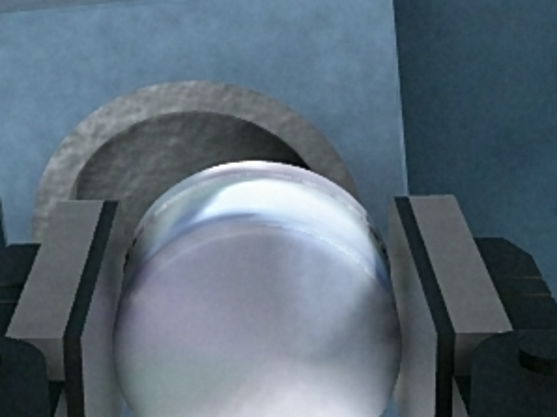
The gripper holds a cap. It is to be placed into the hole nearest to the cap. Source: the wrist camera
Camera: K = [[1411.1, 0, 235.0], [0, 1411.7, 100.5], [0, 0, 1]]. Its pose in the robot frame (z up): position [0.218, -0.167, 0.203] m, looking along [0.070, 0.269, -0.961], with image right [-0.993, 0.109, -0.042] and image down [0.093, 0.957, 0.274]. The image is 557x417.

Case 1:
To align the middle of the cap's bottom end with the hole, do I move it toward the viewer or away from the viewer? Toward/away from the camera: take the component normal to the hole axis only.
away

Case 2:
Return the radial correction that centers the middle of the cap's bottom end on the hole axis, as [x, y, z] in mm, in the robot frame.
[8.8, 3.1, 0.0]

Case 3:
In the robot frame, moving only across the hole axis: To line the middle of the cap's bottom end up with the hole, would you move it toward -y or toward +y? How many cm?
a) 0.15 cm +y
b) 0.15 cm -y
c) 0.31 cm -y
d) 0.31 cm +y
d

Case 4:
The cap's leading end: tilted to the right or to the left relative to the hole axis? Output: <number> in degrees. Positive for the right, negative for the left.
-1

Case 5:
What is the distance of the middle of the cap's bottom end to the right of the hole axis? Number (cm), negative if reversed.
+0.79

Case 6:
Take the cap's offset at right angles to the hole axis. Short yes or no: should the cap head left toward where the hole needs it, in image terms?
Yes

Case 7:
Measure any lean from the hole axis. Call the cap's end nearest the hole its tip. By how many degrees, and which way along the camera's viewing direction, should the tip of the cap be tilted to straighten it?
2° away from the camera

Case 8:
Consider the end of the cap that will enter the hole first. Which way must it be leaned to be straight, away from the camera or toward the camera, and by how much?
Away from the camera, 2°

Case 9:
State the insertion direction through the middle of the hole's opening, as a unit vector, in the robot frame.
[0.00, 0.00, -1.00]

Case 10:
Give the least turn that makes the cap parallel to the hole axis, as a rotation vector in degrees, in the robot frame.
[2, 1, 0]
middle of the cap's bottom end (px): (257,277)
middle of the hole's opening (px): (197,237)
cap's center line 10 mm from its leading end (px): (256,316)
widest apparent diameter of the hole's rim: 271 px
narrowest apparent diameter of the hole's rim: 246 px
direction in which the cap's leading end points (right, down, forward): [0.02, -0.31, 0.95]
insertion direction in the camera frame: [0.04, -0.27, 0.96]
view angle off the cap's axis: 25 degrees
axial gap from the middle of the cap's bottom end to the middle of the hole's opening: 2.22 cm
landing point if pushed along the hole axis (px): (261,210)
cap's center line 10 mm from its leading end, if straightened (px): (254,313)
